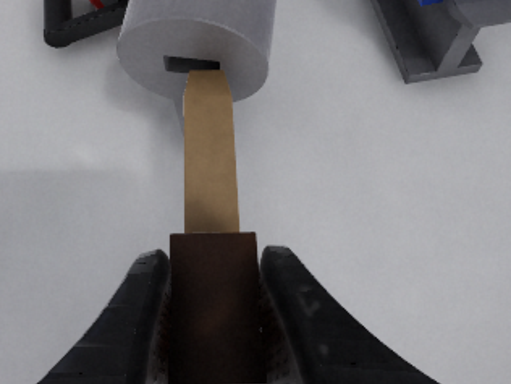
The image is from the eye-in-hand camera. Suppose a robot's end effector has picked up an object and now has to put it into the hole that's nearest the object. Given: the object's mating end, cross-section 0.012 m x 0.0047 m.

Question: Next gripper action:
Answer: Tilt the object's tail end 9.4 deg left and 4.1 deg farther from the camera, pivoting on its leading end. Twist it 2.3 deg counterclockwise, as seen from its tail end. Shift the object 4 mm left. Then guide it straight in.

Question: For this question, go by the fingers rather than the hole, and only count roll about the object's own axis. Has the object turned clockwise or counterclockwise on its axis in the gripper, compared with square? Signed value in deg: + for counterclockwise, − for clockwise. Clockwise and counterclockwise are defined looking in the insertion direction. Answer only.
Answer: -1.2

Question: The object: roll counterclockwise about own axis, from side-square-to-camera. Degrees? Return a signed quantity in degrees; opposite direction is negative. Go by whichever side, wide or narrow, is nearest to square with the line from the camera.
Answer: -2.2

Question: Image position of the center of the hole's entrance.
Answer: (191,66)

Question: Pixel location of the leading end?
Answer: (206,71)

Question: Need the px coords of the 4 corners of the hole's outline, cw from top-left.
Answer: (163,55), (219,61), (219,77), (165,71)

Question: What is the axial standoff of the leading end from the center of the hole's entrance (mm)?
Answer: 1 mm

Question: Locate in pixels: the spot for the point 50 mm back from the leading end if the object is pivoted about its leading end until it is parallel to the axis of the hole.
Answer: (173,265)

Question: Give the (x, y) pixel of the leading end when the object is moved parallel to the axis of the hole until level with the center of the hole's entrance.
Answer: (207,67)

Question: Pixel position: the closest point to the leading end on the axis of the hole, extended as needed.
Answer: (191,70)

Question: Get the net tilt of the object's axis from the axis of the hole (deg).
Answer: 10.2 deg
